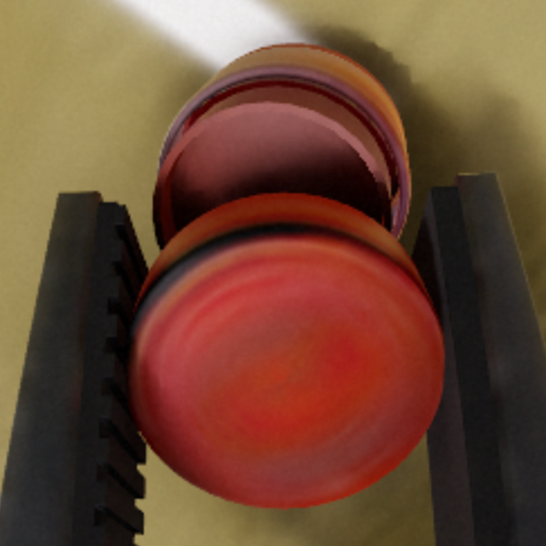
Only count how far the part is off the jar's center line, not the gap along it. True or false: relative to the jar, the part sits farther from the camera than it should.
True
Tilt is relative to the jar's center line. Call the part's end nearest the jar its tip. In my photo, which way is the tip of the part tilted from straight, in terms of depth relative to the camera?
Away from the camera
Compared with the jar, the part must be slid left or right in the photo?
Left
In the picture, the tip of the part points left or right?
left
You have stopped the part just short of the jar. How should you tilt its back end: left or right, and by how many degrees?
Left, 6°
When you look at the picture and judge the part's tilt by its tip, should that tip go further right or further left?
The tip should go further right.
